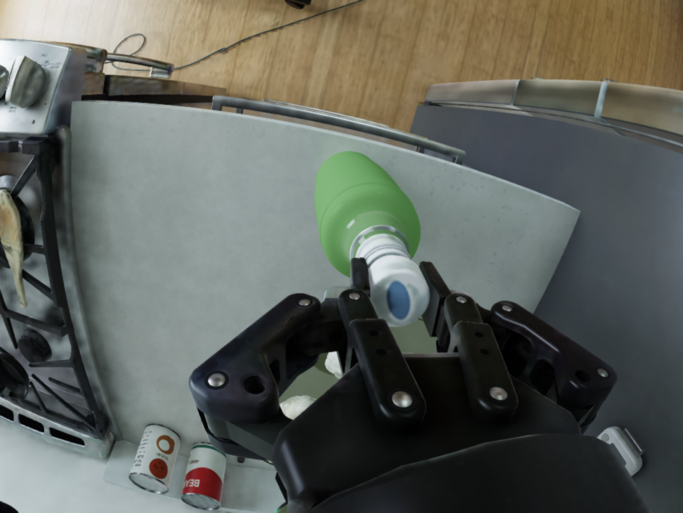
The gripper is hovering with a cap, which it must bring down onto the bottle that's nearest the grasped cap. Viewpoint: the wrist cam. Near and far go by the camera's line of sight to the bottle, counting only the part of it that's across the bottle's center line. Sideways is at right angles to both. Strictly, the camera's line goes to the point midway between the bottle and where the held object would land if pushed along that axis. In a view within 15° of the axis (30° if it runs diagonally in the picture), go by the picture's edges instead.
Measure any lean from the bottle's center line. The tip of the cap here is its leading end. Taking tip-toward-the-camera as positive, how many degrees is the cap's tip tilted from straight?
-5 degrees
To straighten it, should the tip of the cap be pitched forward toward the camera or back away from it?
The tip should be pitched forward toward the camera.
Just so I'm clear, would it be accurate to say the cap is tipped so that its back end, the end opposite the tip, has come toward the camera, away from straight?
Yes
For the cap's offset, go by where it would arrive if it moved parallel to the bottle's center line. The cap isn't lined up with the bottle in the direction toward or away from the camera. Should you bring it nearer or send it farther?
Nearer
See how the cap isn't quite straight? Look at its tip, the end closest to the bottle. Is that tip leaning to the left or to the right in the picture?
Right
